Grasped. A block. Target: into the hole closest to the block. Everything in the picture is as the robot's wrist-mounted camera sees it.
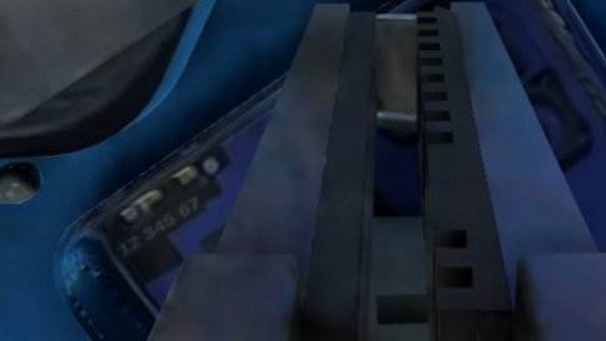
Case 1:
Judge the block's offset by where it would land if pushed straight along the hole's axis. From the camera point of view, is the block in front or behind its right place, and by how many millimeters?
Behind, 3.7 mm
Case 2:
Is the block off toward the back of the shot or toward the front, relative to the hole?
Toward the back
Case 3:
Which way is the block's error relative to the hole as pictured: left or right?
Left
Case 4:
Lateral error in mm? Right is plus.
-2.0 mm
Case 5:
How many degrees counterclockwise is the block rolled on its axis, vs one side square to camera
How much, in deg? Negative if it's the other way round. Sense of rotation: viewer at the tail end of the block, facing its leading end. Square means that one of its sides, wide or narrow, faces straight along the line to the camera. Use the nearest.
-9
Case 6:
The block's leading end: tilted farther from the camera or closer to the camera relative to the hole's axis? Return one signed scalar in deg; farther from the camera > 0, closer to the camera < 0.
1
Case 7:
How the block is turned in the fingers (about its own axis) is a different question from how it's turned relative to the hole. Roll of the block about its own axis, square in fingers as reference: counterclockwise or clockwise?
clockwise
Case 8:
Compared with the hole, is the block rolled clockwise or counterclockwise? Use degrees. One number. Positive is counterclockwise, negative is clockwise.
-11
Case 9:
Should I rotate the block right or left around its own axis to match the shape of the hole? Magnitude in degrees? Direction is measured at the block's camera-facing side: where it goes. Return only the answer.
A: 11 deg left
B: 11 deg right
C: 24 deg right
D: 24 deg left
B
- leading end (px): (400, 127)
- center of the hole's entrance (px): (422, 308)
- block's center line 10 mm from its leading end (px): (401, 39)
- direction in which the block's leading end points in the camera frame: [0.00, 0.99, 0.17]
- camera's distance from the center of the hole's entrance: 10.4 cm
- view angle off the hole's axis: 66 deg
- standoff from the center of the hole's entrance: 19.8 mm
